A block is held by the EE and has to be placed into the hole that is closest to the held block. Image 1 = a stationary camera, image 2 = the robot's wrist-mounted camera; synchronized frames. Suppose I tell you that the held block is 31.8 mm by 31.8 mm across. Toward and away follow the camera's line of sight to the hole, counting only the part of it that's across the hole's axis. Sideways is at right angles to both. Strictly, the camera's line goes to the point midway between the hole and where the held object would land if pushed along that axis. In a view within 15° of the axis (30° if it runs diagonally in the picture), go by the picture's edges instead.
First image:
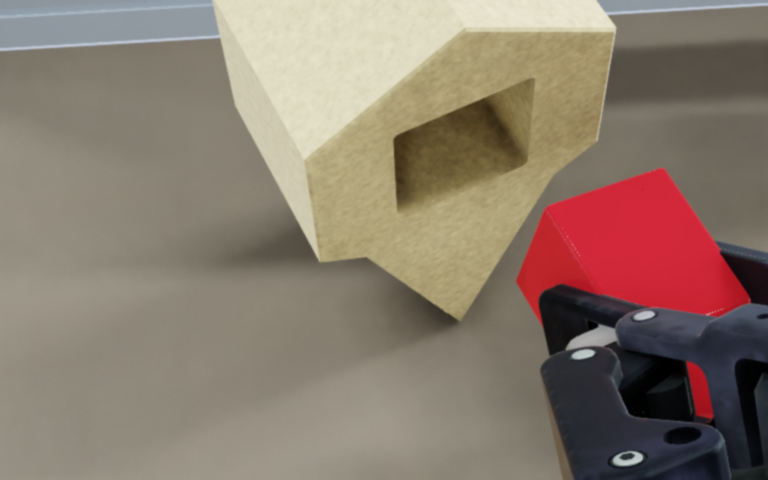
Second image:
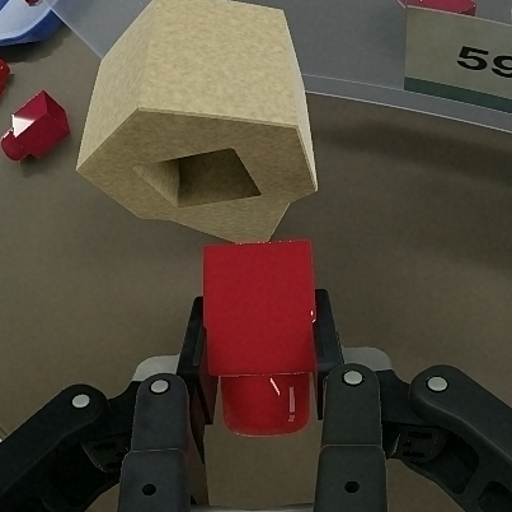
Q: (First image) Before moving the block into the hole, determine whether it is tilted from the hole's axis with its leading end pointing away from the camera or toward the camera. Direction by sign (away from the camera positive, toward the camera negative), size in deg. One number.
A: -1
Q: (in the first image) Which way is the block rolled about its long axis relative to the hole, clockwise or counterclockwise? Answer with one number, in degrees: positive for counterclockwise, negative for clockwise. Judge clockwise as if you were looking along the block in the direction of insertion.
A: -10
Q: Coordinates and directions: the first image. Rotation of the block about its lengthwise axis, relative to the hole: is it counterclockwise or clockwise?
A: Clockwise
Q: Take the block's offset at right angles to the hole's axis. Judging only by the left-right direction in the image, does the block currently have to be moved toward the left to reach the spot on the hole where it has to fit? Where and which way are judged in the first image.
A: Yes
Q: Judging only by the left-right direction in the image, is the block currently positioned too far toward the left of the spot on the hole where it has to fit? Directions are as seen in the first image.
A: No
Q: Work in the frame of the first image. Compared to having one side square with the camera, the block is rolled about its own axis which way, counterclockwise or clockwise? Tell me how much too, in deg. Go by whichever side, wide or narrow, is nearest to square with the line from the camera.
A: Clockwise, 31 degrees
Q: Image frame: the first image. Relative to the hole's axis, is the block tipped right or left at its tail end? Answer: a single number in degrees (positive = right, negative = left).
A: -1
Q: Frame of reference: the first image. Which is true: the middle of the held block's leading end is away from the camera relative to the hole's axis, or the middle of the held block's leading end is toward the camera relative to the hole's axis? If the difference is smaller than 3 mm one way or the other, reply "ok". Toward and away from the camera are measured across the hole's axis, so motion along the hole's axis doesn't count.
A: Away
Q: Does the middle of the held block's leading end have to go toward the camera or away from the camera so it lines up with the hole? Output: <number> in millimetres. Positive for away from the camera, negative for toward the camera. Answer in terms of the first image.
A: -13.6
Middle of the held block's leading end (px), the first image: [588, 225]
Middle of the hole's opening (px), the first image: [464, 151]
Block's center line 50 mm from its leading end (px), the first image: [704, 406]
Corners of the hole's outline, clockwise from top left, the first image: [392, 136], [535, 75], [527, 163], [397, 220]
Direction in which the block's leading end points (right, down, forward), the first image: [-0.43, -0.78, 0.45]
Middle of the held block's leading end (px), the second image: [260, 256]
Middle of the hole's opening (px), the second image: [200, 182]
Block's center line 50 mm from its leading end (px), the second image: [266, 410]
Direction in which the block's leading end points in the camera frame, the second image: [-0.04, -0.91, 0.41]
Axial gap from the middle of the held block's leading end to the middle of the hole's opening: 26.7 mm
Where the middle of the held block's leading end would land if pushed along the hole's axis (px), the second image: [256, 184]
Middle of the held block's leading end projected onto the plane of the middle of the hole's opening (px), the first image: [531, 140]
